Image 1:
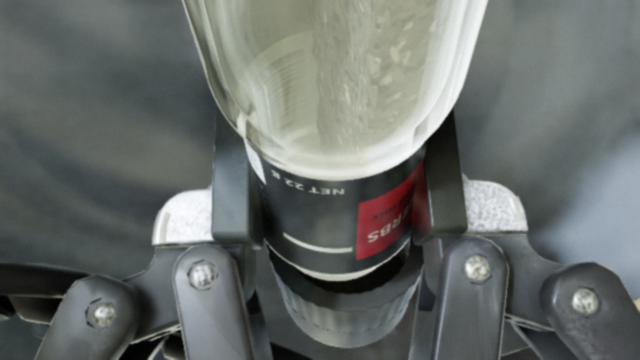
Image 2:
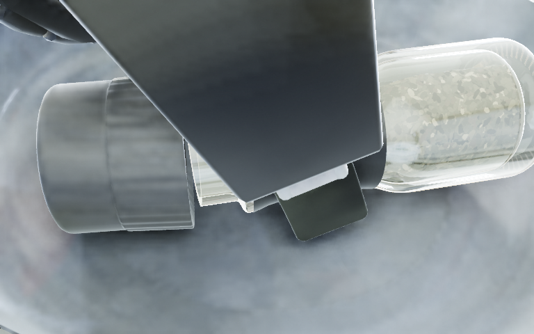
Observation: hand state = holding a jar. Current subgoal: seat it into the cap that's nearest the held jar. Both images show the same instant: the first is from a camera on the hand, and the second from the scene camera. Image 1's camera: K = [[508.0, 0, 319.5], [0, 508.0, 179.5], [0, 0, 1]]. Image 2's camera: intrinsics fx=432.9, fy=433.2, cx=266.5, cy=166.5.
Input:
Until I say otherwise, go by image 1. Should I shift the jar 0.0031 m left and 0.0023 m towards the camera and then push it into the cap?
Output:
No. That move goes the wrong way. Swing the jar's tail end 4° away from the camera, pivoting on its leading end. Move the jar 0.0031 m right and 0.0023 m towards the camera. Then slide it straight in.
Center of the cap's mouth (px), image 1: (347, 233)
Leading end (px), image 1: (336, 223)
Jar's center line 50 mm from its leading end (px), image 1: (336, 99)
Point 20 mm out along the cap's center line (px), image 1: (349, 190)
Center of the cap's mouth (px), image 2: (187, 149)
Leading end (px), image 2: (193, 150)
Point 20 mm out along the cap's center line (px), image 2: (257, 145)
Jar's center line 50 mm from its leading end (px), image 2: (357, 128)
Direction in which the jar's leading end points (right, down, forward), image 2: [-0.99, 0.14, -0.09]
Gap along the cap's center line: 0.0014 m
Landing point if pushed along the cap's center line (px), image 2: (188, 151)
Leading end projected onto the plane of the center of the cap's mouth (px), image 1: (336, 226)
